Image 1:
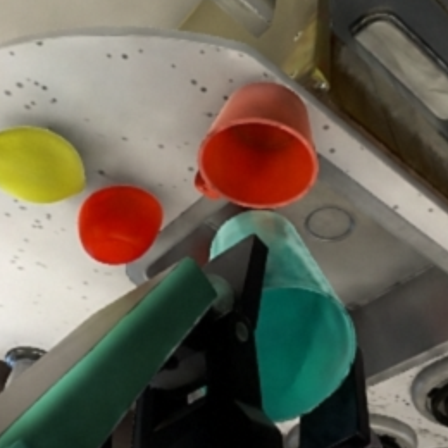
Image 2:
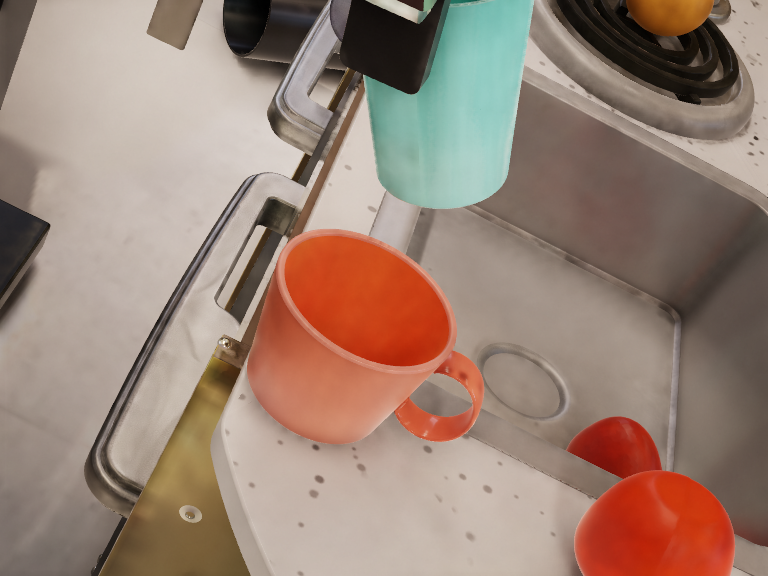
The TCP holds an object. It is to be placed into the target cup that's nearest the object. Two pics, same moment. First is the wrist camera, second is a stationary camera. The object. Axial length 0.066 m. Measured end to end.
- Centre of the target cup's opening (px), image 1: (258, 167)
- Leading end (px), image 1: (255, 249)
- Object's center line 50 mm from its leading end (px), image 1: (272, 323)
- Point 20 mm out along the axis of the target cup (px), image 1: (252, 197)
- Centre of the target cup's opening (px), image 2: (369, 296)
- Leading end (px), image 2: (442, 171)
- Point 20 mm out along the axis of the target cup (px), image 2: (398, 249)
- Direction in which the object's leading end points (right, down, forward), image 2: [0.02, 0.77, 0.64]
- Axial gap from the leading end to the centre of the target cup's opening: 4.64 cm
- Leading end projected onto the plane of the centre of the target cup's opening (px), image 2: (373, 285)
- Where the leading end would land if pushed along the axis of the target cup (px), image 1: (266, 173)

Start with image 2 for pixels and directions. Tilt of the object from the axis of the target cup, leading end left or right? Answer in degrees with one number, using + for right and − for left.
25

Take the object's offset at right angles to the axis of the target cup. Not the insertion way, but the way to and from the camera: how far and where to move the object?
5.7 mm closer to the camera

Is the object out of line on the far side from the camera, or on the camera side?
On the far side from the camera, 5.7 mm.

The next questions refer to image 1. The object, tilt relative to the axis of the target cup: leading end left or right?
Left

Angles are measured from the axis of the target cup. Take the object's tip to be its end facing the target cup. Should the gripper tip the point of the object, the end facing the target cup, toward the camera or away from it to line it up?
Toward the camera

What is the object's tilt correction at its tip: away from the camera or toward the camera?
The tip needs 24° toward the camera.

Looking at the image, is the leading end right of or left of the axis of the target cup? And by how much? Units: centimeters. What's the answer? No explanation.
Right, 0.47 cm

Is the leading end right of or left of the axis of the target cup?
Right
